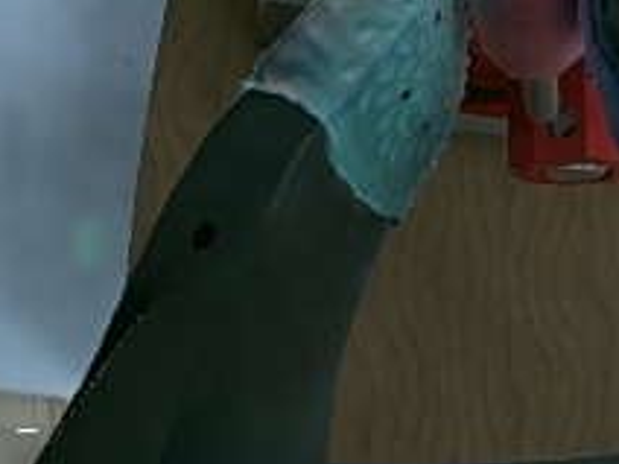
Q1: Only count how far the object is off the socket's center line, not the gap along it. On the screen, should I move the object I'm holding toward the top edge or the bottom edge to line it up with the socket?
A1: top
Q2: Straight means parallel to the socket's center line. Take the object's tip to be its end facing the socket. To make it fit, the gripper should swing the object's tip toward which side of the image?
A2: Right
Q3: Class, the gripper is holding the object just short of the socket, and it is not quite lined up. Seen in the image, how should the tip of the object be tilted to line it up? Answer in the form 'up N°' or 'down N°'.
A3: up 2°
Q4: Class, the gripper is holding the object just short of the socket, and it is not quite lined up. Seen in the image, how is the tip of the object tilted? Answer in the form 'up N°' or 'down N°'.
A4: down 2°
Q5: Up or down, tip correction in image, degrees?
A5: Up 2°
